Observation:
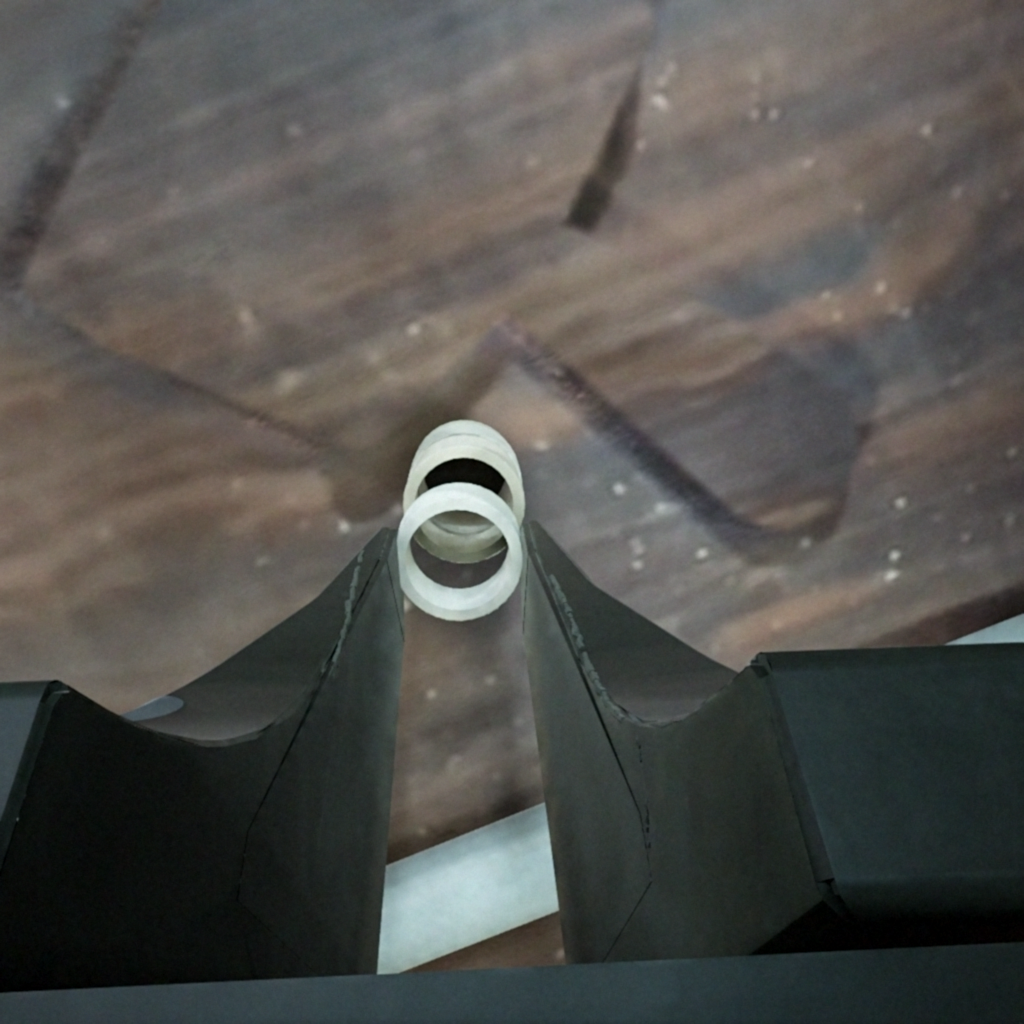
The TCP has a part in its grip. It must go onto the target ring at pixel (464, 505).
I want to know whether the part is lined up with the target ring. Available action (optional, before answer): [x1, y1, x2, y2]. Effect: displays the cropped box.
[290, 360, 600, 670]
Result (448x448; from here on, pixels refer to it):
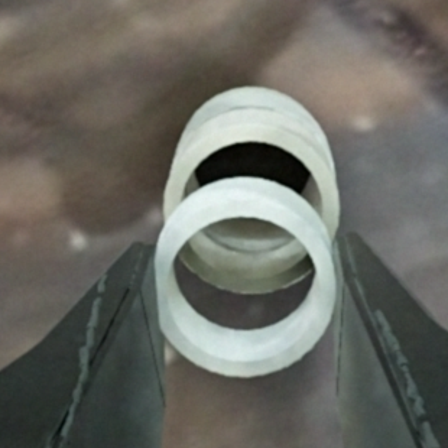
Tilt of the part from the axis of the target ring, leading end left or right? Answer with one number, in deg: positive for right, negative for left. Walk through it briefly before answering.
Leading end at [244, 263]
10 mm back along its center line: [243, 289]
If it were straight, that would be at [243, 289]
The difference has a component of 0.4 px left
At about 8.92 px/mm, that's 0.4 / 8.92 = 0.0 mm
Its back end leans asin(0.0 / 10) = 0° that way
Answer: 0
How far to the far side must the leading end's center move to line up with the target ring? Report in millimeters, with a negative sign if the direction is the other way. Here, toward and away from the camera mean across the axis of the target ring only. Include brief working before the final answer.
Leading end at [244, 263], target ring at [251, 210]
Gap along the axis ≈ 2.3 mm
Pushed straight on, it lands at [245, 258]
Its miss has a component of 47.7 px to the far side
Scale that way ≈ 7.97 px/mm
Offset = 47.7 / 7.97 = 6.0 mm
Answer: -6.0
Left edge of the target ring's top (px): [162, 206]
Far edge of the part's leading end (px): [241, 346]
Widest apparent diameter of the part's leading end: 177 px
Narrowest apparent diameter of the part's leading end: 168 px
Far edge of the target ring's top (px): [248, 294]
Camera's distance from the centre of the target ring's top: 15.6 cm
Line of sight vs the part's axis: 17°
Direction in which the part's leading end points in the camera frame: [-0.04, -0.26, 0.96]
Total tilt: 0°
